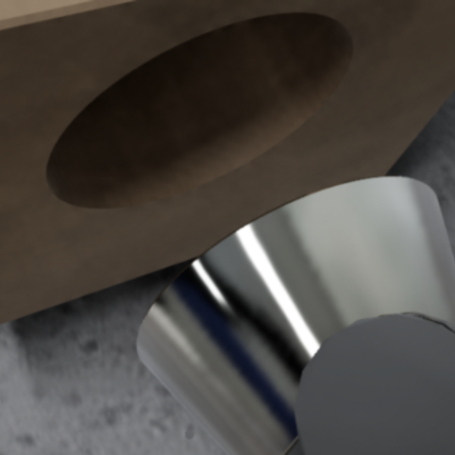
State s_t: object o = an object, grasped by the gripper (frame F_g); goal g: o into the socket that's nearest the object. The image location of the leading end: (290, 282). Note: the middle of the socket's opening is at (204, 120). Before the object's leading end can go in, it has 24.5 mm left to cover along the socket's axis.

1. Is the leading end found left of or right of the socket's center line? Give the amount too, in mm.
0 mm
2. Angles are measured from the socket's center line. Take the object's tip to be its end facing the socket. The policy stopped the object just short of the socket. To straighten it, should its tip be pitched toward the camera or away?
Its tip should be pitched toward the camera.
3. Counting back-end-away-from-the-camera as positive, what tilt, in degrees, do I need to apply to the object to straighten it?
9.3 degrees
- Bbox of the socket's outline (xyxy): [46, 12, 351, 208]
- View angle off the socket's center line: 66.8°
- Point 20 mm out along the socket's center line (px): (271, 253)
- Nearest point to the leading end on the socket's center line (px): (287, 284)
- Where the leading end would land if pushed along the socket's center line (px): (207, 119)
